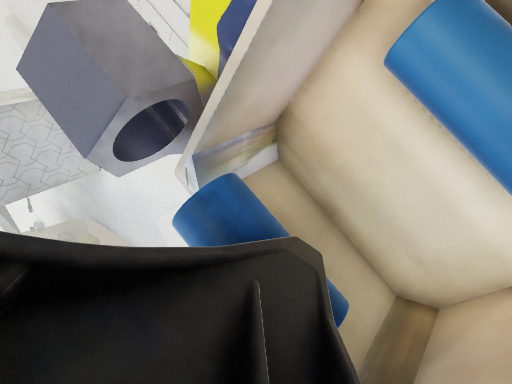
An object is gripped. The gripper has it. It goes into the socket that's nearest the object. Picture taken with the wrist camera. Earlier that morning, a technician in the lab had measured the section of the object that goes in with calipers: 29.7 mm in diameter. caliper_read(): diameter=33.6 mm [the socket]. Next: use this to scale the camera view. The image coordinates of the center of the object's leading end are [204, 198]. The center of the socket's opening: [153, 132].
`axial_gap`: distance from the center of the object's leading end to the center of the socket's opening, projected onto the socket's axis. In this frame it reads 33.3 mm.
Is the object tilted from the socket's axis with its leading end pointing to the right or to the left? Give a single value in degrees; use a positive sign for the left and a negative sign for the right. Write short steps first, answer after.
Leading end at [204, 198]
20 mm back along its center line: [239, 240]
If it were straight, that would be at [239, 241]
The difference has a component of 0.4 px to the right
At about 2.85 px/mm, that's 0.4 / 2.85 = 0.1 mm
Its tail end leans asin(0.1 / 20) = 0° that way
So: 0
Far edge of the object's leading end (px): [210, 205]
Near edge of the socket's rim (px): [138, 112]
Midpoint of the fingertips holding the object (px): [275, 269]
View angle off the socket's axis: 62 degrees
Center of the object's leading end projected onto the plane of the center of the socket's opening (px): [150, 132]
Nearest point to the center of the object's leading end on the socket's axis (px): [207, 197]
